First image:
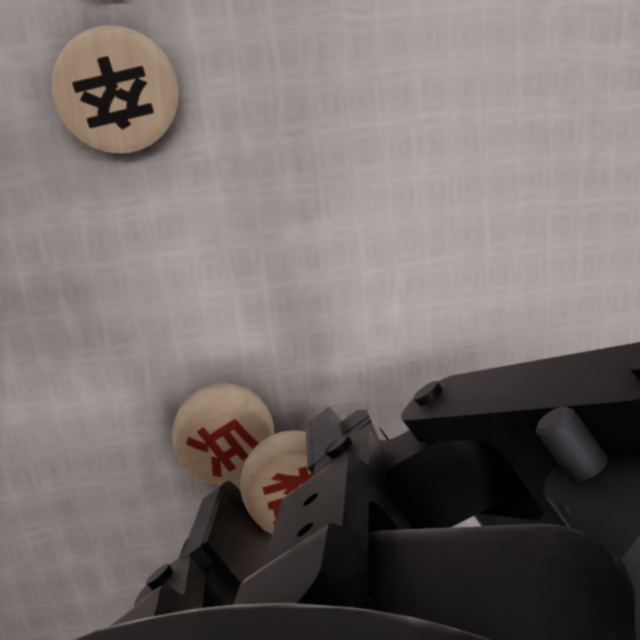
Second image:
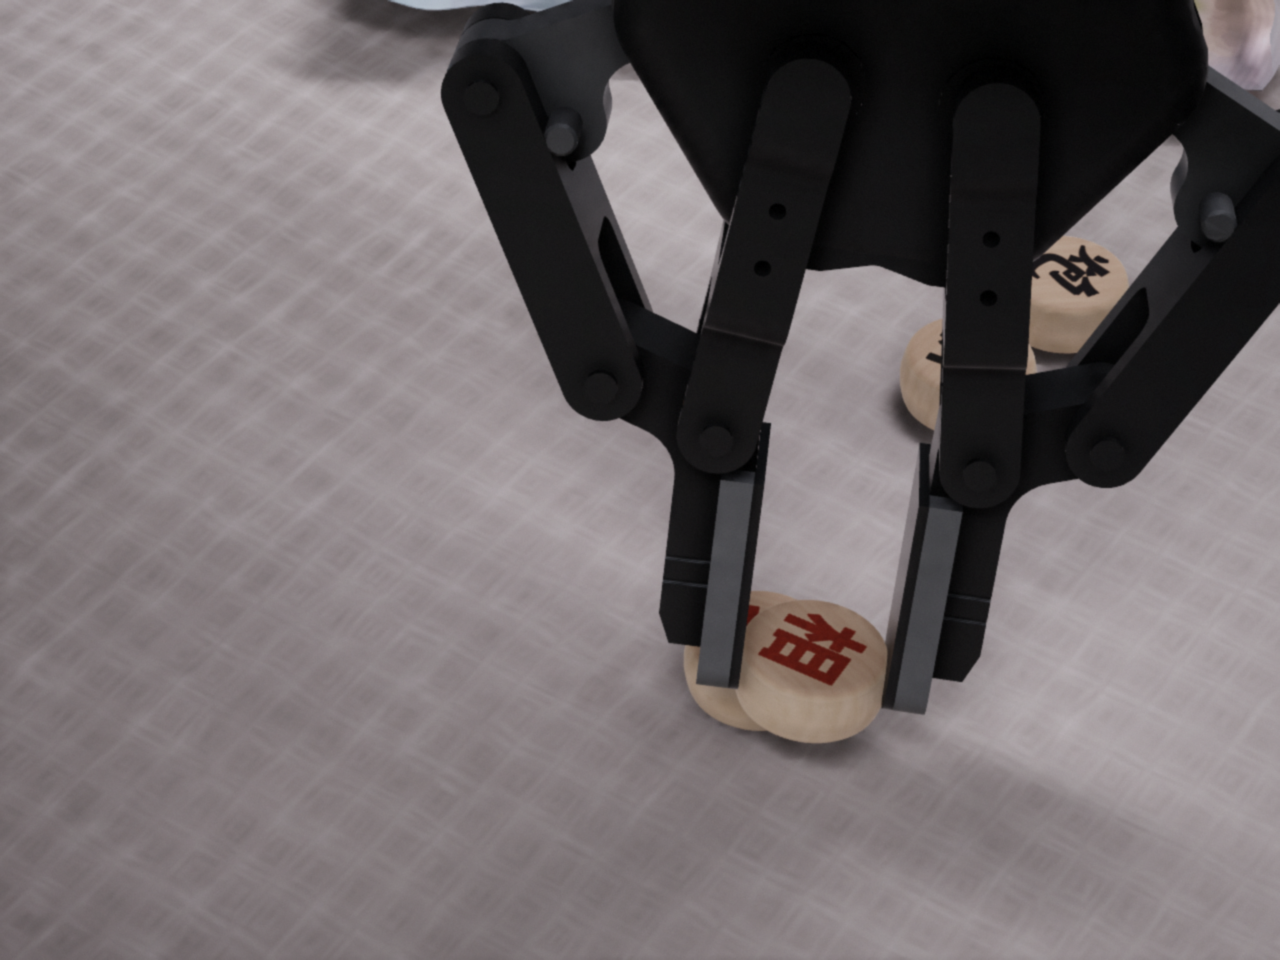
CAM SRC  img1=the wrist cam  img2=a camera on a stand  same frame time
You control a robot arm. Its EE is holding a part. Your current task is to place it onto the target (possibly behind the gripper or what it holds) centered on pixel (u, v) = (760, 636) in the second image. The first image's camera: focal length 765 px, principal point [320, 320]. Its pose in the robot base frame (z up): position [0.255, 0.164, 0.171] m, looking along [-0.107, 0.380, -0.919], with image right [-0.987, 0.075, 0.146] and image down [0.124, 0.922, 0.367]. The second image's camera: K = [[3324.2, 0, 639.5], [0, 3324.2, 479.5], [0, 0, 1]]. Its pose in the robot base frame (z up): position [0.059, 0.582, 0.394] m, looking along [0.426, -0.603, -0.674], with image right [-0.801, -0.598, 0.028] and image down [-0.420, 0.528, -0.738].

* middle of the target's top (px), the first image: [224, 445]
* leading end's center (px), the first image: [290, 472]
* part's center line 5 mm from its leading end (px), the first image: [293, 482]
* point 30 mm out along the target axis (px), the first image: [228, 522]
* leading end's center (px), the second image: [807, 695]
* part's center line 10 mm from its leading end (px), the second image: [814, 649]
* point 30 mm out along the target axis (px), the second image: [770, 501]
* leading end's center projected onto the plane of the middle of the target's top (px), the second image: [806, 707]
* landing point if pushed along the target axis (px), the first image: [289, 466]
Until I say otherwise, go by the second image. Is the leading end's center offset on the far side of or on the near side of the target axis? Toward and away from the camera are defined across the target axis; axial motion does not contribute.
near side
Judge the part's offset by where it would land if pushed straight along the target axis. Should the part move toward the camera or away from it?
away
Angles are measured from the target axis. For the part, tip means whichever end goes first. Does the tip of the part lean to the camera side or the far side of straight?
It leans to the camera side, by 3°.
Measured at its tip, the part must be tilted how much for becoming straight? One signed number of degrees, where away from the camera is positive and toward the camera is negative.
+3°
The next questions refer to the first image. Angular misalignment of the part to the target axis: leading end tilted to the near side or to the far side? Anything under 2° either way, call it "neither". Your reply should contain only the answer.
far side
